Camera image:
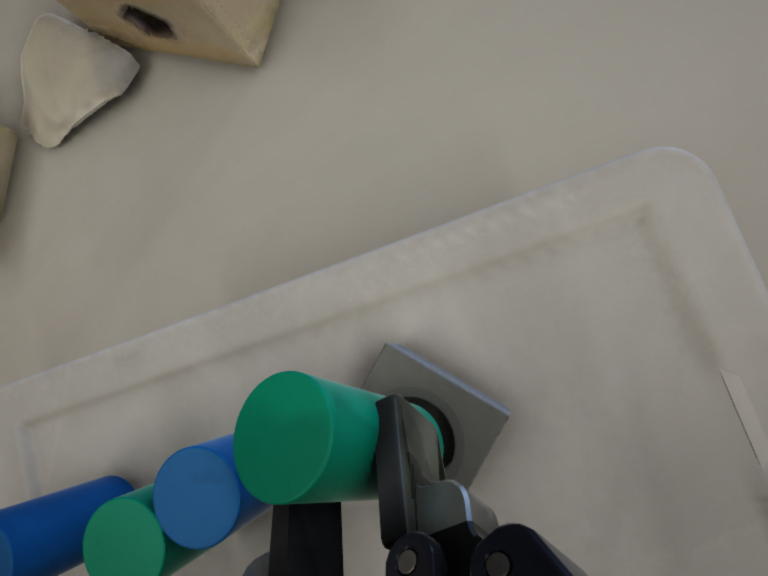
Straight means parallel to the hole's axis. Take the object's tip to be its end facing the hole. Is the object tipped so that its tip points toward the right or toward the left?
Its tip points toward the right.

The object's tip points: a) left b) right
b

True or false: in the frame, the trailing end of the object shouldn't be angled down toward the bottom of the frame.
False
